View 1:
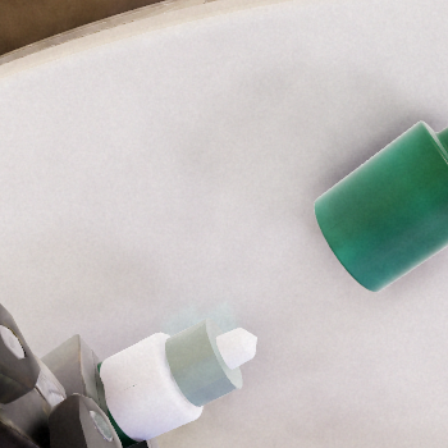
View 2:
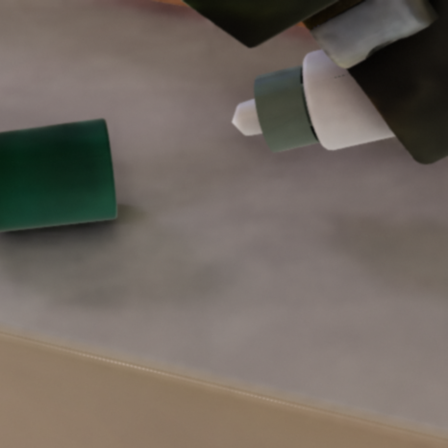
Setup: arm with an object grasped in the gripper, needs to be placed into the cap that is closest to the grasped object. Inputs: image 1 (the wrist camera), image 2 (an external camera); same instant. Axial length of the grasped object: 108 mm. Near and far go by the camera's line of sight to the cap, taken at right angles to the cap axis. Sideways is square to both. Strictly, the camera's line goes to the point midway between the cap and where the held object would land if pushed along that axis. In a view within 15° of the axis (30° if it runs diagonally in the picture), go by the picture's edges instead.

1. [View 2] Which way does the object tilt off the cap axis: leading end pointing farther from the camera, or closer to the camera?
farther
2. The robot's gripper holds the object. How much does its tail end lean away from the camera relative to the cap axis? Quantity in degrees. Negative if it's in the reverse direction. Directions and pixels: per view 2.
-20
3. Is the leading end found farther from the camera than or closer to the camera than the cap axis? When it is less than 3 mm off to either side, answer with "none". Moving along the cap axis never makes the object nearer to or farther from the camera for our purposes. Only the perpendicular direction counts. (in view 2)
none
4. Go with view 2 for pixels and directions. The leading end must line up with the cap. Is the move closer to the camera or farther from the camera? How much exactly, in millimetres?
0 mm
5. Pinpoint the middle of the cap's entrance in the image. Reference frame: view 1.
[347, 245]
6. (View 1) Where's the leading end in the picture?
[257, 337]
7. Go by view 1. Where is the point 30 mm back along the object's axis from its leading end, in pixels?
[121, 401]
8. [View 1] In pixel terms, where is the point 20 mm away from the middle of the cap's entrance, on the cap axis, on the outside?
[262, 304]
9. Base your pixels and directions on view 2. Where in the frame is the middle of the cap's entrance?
[111, 168]
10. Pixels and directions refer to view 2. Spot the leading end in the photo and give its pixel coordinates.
[231, 122]
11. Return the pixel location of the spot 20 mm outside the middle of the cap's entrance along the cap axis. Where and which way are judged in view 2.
[219, 155]
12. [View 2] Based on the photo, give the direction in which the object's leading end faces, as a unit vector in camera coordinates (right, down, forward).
[-0.92, 0.20, 0.34]
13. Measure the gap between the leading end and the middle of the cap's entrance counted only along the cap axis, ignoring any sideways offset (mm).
23 mm
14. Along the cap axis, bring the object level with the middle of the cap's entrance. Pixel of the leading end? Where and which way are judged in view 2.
[107, 137]
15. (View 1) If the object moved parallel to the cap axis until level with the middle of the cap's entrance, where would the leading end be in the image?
[357, 271]
